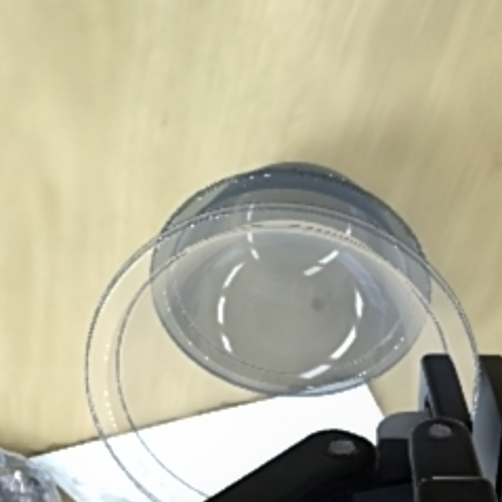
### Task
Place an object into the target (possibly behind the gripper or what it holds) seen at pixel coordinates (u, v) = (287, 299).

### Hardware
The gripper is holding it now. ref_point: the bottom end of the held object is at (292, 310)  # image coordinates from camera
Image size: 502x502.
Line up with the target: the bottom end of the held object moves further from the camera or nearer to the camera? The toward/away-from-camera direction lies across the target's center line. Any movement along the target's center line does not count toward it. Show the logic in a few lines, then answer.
Leading end at (292, 310), target at (287, 299)
Gap along the axis ≈ 19.4 mm
Pushed straight in, it lands at (297, 273)
Its miss has a component of 27.7 px nearer to the camera
Scale that way ≈ 2.37 px/mm
Offset = 27.7 / 2.37 = 11.7 mm
=> further
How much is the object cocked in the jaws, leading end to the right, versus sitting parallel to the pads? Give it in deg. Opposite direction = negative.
0
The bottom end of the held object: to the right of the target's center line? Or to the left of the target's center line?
right
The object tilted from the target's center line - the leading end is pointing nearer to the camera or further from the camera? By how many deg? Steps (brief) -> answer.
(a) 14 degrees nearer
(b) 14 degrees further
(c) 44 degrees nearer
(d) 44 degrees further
If it were straight, the object would be seen about 39° from end-on
It's seen about 25° from end-on
Its rear end leans 39 - 25 = 14° nearer to the camera, so its leading end points further from the camera
=> b
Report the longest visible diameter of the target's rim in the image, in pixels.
249 px
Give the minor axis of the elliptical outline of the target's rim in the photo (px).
196 px
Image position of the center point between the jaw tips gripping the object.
(454, 388)
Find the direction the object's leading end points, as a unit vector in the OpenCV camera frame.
[0.03, -0.47, 0.88]
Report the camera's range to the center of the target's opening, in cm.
23.5 cm
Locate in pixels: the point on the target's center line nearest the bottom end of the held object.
(282, 337)
